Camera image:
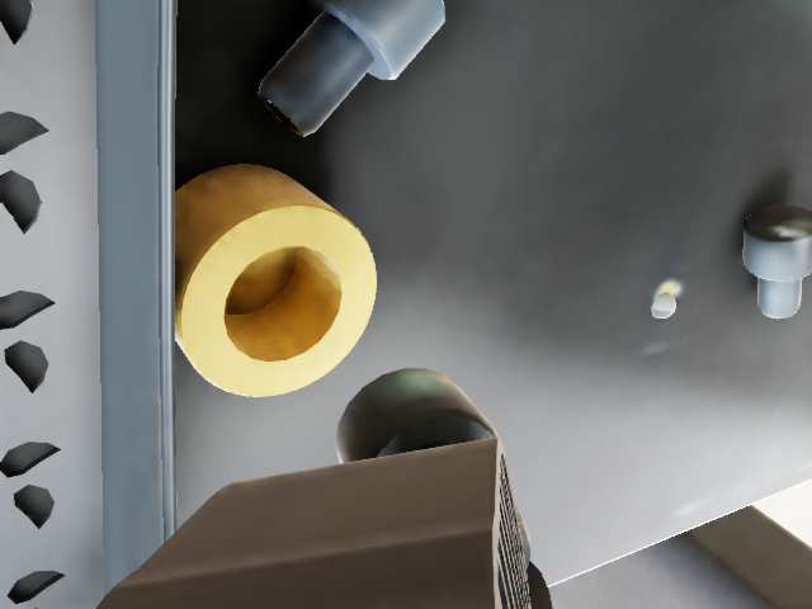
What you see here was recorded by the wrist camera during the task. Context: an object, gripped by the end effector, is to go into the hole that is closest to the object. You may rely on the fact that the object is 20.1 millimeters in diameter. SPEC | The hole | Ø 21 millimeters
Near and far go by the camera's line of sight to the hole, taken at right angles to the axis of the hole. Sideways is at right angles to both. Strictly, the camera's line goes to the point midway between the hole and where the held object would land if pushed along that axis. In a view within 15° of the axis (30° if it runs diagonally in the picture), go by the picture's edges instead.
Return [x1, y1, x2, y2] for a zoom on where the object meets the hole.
[170, 120, 620, 570]
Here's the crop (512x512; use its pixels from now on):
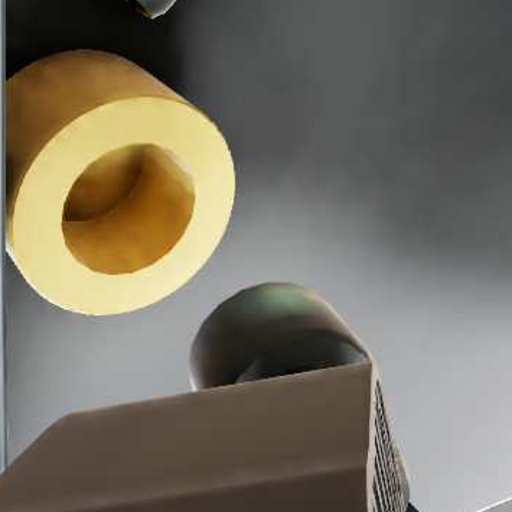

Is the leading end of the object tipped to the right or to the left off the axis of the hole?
right

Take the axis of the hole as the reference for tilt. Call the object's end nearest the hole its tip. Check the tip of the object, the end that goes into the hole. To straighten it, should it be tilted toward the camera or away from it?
Toward the camera

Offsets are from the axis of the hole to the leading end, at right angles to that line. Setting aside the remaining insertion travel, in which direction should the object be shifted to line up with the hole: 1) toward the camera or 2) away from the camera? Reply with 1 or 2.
1

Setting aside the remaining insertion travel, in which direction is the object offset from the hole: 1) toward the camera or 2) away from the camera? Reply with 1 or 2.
2
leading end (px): (264, 352)
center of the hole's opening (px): (131, 210)
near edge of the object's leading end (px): (217, 300)
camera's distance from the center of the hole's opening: 13.2 cm
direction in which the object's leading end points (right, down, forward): [-0.31, -0.33, 0.89]
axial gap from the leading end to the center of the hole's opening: 30.4 mm
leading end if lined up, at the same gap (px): (233, 317)
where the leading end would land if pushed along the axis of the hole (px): (161, 244)
